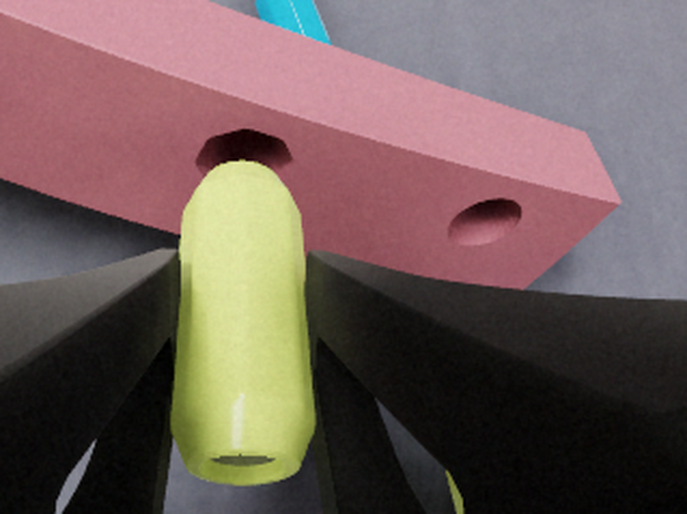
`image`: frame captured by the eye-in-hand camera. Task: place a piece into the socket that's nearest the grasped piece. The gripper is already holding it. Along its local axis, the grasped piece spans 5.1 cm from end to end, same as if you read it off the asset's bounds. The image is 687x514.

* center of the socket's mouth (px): x=244, y=163
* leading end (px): x=241, y=188
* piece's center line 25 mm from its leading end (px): x=242, y=304
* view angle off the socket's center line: 48°
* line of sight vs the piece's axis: 45°
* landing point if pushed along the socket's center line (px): x=241, y=125
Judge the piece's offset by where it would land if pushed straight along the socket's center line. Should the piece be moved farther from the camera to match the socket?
Yes
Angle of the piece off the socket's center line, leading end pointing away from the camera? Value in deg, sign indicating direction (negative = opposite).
6
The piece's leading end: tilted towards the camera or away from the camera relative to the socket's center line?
away
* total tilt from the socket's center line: 6°
